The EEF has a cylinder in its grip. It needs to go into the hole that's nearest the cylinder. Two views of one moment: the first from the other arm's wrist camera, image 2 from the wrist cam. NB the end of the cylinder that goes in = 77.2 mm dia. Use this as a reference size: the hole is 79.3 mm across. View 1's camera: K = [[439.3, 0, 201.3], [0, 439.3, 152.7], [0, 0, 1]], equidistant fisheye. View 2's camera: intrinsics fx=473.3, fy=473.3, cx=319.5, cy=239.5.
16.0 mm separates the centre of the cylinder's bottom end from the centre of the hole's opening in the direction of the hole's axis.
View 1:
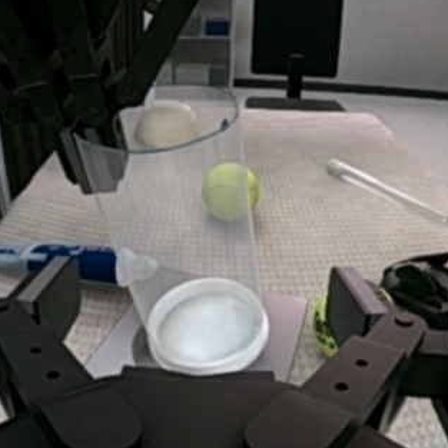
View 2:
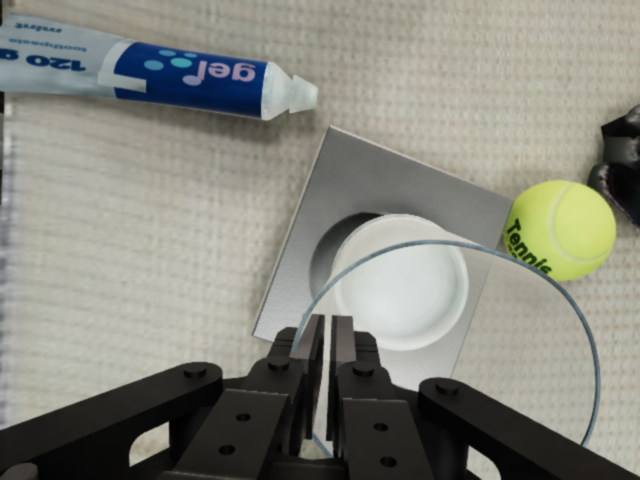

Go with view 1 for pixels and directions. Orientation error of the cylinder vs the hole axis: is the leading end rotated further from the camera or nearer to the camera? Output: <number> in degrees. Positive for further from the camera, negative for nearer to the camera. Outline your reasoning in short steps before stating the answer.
Leading end at (207, 331)
50 mm back along its center line: (195, 278)
If it were straight, that would be at (210, 271)
The difference has a component of 5.6 px nearer to the camera
At about 1.08 px/mm, that's 5.6 / 1.08 = 5.2 mm
Its tail end leans asin(5.2 / 50) = 6° that way, so its leading end points further from the camera
=> 6
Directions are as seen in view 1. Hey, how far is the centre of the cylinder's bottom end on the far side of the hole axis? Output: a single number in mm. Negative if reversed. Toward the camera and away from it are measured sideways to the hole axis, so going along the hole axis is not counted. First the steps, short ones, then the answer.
View 1: leading end at (207, 331), hole at (191, 346)
View 2: leading end at (398, 281), hole at (374, 276)
Let g be the gap along the axis, d the offset away from view 1's camera, and s the offset to the right in view 1
s ≈ 10.5 mm
In view 1 it looks 9.6 mm out along the axis: 0.67 g + 0.74 d - 0.02 s = 9.6
In view 2 it looks -2.5 mm across the axis (down is positive): -0.94 d - 0.34 s = -2.5
Solving: g = 15.9 mm, d = -1.1 mm
=> -1.1
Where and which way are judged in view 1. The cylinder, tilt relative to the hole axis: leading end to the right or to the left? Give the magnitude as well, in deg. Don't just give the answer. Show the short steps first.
Leading end at (207, 331)
50 mm back along its center line: (195, 278)
If it were straight, that would be at (210, 271)
The difference has a component of 15.1 px to the left
At about 1.76 px/mm, that's 15.1 / 1.76 = 8.6 mm
Its tail end leans asin(8.6 / 50) = 10° that way, so its leading end points to the right
=> right, 10°
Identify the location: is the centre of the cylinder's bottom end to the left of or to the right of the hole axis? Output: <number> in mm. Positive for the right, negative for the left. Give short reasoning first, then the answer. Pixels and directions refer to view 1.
Leading end at (207, 331), hole at (191, 346)
Gap along the axis ≈ 16.0 mm
Pushed straight in, it lands at (207, 348)
Its miss has a component of 15.9 px to the right
Scale that way ≈ 1.51 px/mm
Offset = 15.9 / 1.51 = 10.5 mm
=> 10.5
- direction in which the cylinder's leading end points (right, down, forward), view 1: [0.15, 0.87, 0.47]
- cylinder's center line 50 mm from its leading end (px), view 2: (408, 302)
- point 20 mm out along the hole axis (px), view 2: (381, 279)
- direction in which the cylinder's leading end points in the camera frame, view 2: [0.07, -0.11, 0.99]
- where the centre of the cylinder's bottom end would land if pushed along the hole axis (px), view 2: (391, 278)
